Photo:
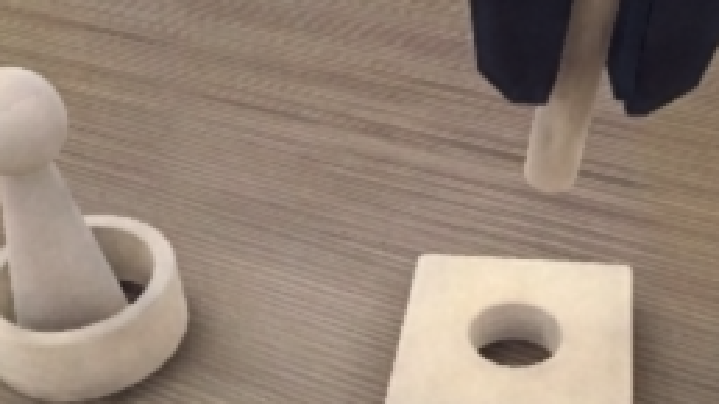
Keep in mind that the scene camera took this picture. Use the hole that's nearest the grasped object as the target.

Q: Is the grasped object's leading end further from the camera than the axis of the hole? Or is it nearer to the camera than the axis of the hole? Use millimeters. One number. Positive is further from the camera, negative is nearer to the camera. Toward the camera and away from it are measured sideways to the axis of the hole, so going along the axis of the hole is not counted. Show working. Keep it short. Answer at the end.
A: Leading end at [549, 176], hole at [515, 332]
Gap along the axis ≈ 32.2 mm
Pushed straight in, it lands at [541, 313]
Its miss has a component of 19.8 px further from the camera
Scale that way ≈ 3.56 px/mm
Offset = 19.8 / 3.56 = 5.6 mm
Answer: 5.6
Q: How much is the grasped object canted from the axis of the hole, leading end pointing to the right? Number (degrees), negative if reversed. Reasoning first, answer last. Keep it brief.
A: Leading end at [549, 176]
30 mm back along its center line: [580, 40]
If it were straight, that would be at [557, 18]
The difference has a component of 22.8 px to the right
At about 6.62 px/mm, that's 22.8 / 6.62 = 3.4 mm
Its top leans asin(3.4 / 30) = 7° that way, so its leading end points to the left
Answer: -7
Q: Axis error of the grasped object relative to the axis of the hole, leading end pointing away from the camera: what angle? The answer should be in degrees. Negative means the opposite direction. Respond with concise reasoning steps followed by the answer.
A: If it were straight, the grasped object would be seen about 55° from end-on
It's seen about 44° from end-on
Its top leans 55 - 44 = 11° nearer to the camera, so its leading end points further from the camera
Answer: 11
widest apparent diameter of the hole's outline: 94 px
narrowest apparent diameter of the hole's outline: 64 px
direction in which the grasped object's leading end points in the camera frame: [-0.02, 0.62, 0.78]
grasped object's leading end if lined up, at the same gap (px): [520, 194]
